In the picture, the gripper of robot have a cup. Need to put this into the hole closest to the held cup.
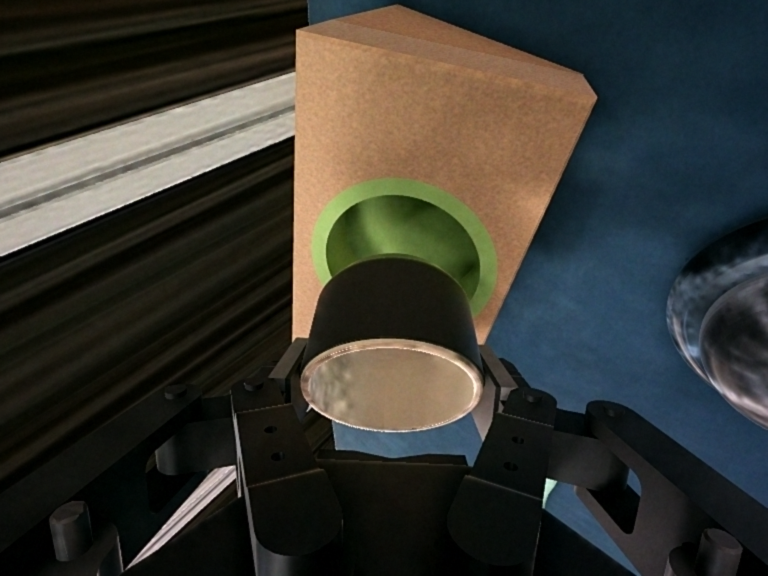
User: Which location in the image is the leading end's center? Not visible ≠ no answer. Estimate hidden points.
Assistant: x=393, y=297
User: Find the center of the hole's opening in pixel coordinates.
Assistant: x=400, y=267
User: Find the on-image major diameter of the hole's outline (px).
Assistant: 158 px
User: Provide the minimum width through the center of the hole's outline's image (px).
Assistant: 127 px
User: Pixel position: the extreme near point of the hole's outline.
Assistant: x=424, y=200
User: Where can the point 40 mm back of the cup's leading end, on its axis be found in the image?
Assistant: x=391, y=390
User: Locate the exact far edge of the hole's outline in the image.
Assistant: x=381, y=320
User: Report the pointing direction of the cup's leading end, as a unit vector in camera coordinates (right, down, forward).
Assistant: [0.03, -0.74, 0.67]
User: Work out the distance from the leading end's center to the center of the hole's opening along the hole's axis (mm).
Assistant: 7.5 mm
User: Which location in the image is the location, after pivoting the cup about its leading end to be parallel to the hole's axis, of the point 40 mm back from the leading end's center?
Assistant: x=365, y=375
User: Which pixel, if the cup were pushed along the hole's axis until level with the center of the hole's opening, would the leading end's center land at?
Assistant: x=397, y=285
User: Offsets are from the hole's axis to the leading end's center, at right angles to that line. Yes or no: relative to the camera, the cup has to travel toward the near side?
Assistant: Yes
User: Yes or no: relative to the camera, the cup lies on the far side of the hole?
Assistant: Yes
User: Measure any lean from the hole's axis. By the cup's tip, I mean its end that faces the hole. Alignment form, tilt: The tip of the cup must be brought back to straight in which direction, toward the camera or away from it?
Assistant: The tip must be brought back 7° away from the camera.
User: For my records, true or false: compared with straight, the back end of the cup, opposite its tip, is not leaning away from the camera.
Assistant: False
